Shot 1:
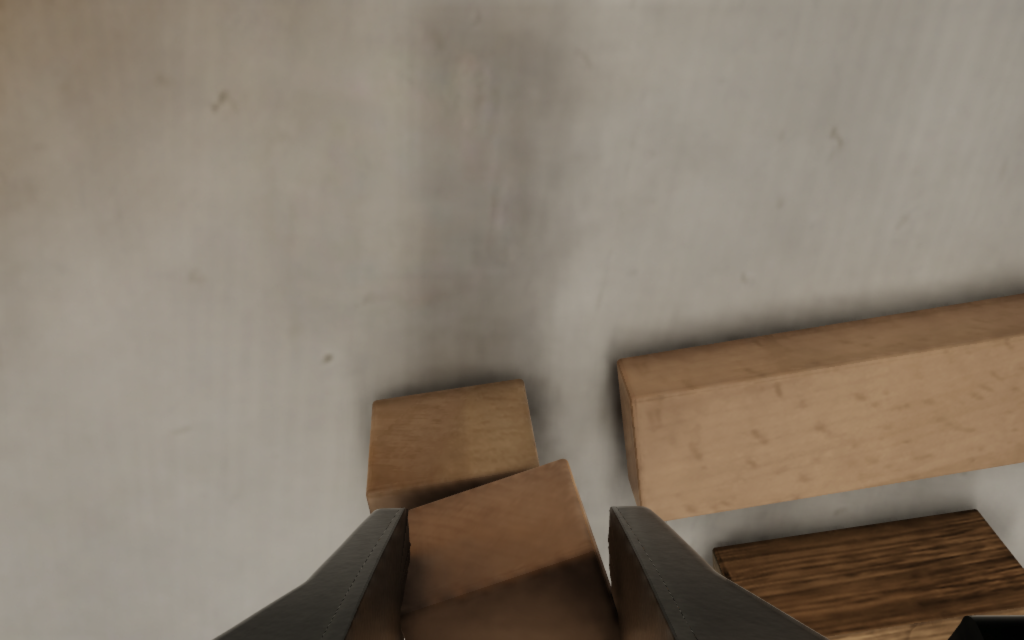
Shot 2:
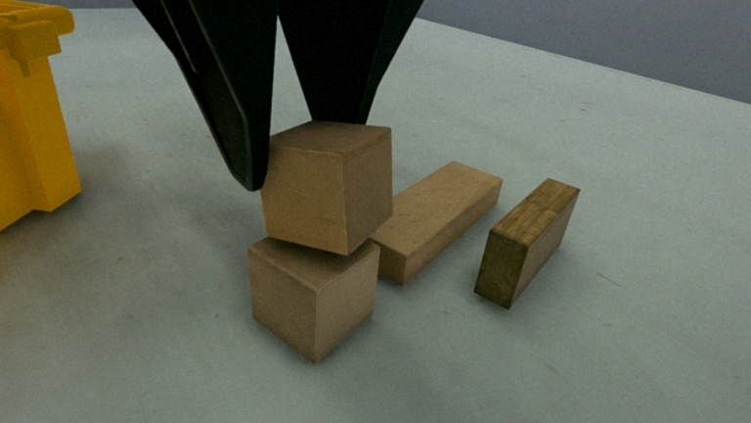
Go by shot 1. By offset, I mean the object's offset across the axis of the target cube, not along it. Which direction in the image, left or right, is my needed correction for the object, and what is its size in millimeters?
Left, 8 mm

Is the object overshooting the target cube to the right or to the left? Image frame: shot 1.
right

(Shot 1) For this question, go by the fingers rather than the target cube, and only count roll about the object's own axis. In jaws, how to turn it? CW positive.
+17°

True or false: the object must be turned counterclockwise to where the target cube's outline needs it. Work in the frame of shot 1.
False

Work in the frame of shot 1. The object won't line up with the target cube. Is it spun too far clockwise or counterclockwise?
It's spun 10° too far counterclockwise.

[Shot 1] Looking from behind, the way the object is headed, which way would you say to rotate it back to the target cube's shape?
Clockwise.

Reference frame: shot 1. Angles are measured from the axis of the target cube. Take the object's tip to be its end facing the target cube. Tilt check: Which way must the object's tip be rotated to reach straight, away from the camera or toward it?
The tip must be rotated 10° toward the camera.
